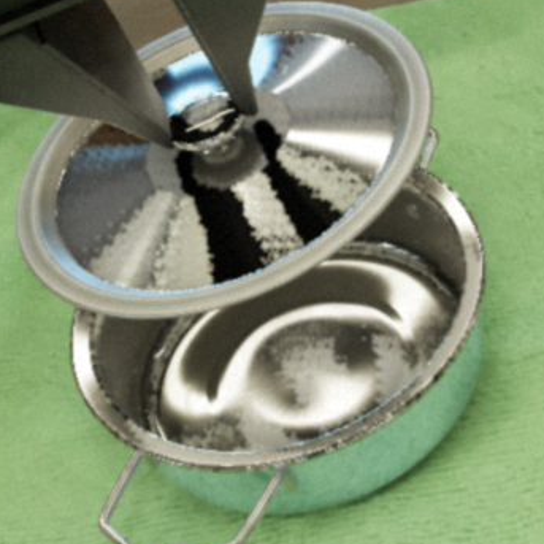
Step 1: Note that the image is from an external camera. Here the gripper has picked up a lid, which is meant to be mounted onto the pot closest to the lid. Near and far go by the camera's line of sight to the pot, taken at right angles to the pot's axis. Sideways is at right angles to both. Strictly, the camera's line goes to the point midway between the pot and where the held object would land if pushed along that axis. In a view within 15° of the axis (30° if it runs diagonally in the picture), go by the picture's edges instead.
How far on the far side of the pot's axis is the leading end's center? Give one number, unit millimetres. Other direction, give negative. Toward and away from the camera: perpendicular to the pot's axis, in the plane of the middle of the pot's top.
+15.9

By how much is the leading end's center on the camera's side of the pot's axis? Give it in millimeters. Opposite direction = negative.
-15.9

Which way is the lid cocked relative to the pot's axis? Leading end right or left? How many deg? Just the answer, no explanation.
Right, 5 degrees

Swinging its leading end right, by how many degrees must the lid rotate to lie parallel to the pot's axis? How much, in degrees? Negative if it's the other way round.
-5

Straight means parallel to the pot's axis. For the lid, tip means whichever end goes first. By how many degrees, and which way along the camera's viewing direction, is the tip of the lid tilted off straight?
2° toward the camera
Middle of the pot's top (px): [276, 292]
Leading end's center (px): [225, 154]
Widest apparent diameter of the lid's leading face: 387 px
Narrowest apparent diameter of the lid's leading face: 238 px
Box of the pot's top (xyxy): [68, 143, 482, 469]
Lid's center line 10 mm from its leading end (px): [206, 121]
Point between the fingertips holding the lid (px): [200, 108]
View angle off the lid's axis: 53 degrees
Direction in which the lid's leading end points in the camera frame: [0.22, 0.58, 0.78]
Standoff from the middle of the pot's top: 30.1 mm
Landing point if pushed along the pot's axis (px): [266, 245]
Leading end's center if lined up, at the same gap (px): [235, 202]
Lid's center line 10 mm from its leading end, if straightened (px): [210, 121]
